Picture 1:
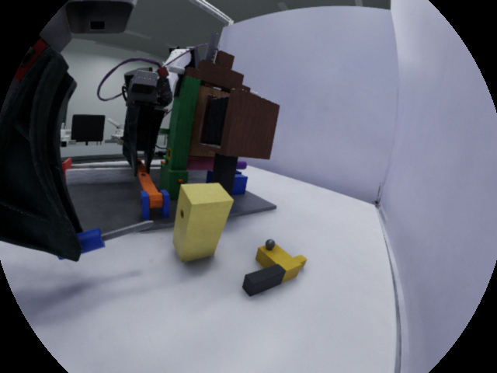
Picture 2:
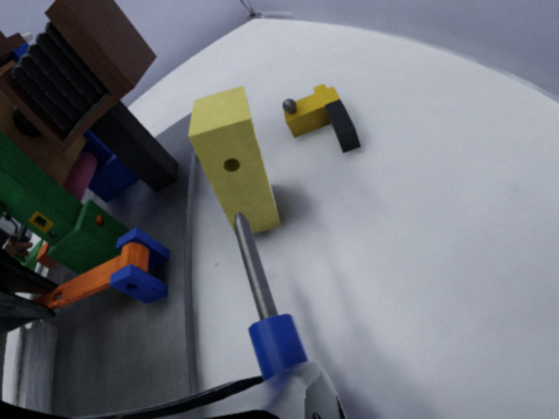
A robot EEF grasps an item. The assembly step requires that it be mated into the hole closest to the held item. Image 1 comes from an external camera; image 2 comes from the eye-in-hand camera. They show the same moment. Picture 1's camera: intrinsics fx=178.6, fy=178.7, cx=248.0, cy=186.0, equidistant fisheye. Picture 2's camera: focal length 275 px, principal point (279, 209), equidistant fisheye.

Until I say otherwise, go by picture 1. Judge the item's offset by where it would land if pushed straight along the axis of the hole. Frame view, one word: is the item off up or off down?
down
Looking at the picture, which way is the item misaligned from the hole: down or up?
Down
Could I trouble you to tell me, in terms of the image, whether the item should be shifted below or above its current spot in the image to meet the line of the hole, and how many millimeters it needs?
Above, 4.0 mm
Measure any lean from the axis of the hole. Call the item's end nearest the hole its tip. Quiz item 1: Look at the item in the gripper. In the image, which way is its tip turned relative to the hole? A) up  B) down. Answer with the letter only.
A
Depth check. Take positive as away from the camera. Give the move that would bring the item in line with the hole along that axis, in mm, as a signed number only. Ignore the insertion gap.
-4.6
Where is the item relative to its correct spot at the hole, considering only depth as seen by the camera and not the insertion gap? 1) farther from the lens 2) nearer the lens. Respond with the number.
1
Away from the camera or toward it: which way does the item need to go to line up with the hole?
toward
